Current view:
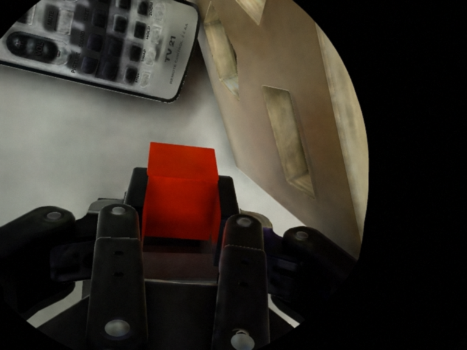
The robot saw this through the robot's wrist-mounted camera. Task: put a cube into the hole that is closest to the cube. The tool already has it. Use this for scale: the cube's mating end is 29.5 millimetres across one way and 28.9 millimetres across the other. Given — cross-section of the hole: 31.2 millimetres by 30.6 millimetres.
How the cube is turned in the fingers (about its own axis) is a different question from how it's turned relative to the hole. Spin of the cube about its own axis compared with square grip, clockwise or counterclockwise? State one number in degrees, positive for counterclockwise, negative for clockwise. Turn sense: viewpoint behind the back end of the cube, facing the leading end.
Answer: 1.8
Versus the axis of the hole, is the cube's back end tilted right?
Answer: Yes
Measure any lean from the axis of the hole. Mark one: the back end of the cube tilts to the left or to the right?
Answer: right
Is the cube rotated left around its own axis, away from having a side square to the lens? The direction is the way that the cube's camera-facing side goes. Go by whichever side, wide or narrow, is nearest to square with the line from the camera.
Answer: No
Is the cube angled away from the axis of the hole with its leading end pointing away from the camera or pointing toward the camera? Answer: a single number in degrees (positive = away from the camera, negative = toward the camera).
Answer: 16.8
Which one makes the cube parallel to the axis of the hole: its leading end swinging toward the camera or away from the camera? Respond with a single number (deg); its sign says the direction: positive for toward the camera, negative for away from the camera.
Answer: 16.8
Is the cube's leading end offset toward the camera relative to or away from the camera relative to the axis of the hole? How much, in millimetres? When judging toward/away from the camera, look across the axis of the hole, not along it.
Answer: Away, 2.7 mm
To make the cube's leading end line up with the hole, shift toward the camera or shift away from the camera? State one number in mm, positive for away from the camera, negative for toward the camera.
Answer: -2.7
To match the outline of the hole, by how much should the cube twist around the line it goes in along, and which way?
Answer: Anticlockwise, 4.2°.
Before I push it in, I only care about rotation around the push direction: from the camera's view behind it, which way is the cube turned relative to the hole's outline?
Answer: Clockwise
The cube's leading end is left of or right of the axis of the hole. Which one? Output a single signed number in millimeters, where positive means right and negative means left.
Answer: -0.2
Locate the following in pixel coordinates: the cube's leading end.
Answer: (175, 218)
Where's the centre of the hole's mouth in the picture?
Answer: (173, 238)
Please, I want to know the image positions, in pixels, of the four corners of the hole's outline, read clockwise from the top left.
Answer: (138, 224), (201, 227), (213, 254), (140, 252)
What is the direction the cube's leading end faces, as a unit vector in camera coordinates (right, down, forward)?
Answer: [-0.18, 0.85, 0.49]
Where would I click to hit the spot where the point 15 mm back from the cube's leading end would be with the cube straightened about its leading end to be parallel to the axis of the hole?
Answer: (179, 186)
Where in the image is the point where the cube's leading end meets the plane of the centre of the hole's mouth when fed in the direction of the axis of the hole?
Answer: (173, 236)
